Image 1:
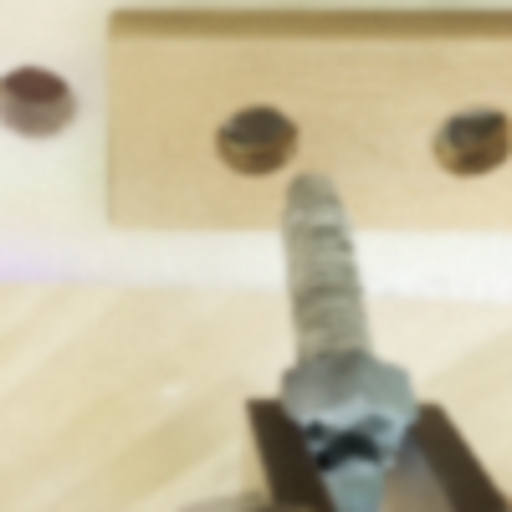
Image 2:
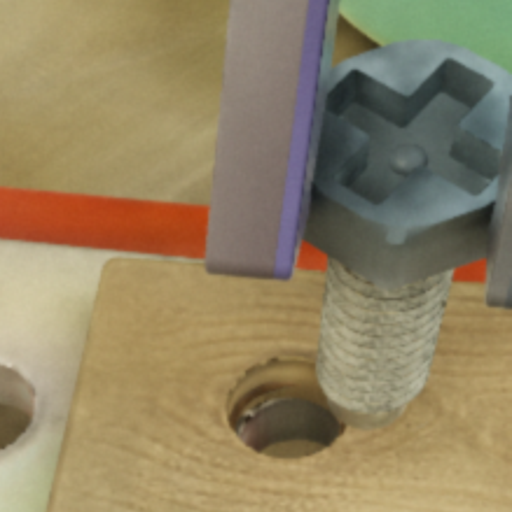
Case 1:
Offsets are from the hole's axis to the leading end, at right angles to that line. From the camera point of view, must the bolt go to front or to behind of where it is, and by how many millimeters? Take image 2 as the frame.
To behind, 4 mm

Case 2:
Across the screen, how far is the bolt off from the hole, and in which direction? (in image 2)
8 mm to the right

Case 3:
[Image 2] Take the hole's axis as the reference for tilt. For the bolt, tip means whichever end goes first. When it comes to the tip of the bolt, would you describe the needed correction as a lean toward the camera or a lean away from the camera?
Toward
